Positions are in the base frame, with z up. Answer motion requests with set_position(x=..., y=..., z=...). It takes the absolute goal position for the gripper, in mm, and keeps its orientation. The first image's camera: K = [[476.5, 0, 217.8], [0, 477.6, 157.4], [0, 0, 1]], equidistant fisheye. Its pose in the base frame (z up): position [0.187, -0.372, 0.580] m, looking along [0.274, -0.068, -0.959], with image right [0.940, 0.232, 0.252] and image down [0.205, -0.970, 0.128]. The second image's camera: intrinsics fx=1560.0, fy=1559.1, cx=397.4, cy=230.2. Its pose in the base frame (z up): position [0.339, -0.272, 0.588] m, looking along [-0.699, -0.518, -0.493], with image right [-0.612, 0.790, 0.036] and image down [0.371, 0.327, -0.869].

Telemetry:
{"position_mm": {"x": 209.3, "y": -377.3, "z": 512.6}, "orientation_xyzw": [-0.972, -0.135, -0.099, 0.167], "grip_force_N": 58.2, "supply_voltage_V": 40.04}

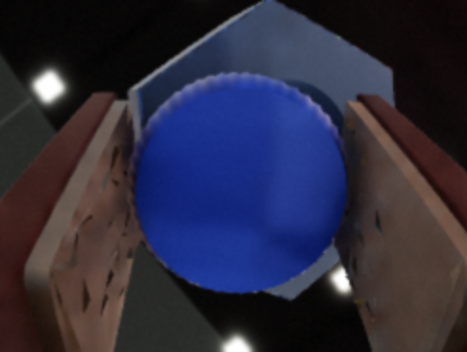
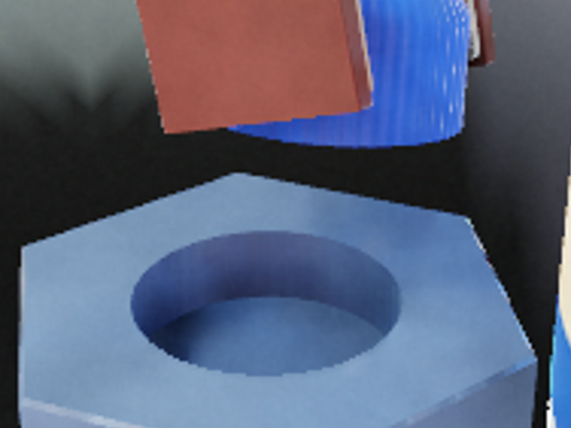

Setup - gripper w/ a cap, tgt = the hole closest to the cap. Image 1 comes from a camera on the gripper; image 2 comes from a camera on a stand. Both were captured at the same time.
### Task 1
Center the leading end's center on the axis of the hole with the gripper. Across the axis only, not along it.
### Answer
set_position(x=224.4, y=-374.2, z=512.6)
